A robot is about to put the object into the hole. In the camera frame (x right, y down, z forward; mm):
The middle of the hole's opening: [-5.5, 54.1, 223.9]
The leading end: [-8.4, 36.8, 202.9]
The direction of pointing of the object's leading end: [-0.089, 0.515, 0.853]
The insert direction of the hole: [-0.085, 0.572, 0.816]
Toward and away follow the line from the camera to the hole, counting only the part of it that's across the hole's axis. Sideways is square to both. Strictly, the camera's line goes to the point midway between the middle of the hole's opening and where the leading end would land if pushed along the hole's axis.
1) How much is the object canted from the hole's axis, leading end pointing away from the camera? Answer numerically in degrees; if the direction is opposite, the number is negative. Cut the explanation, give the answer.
4

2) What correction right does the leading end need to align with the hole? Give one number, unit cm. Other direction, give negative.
0.55

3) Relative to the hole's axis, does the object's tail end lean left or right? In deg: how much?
1 deg right
